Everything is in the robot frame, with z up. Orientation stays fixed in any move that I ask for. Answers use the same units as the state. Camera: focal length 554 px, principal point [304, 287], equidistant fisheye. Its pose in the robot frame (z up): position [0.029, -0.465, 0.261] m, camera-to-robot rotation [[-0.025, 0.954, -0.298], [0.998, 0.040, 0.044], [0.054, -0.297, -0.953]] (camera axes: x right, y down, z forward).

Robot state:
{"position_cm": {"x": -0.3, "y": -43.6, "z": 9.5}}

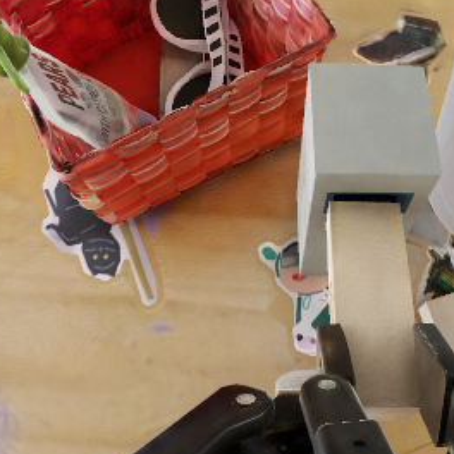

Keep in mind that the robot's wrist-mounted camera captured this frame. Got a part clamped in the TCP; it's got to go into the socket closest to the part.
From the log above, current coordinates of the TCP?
{"x": -0.3, "y": -43.6, "z": 9.5}
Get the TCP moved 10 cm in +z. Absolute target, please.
{"x": -0.3, "y": -43.6, "z": 19.5}
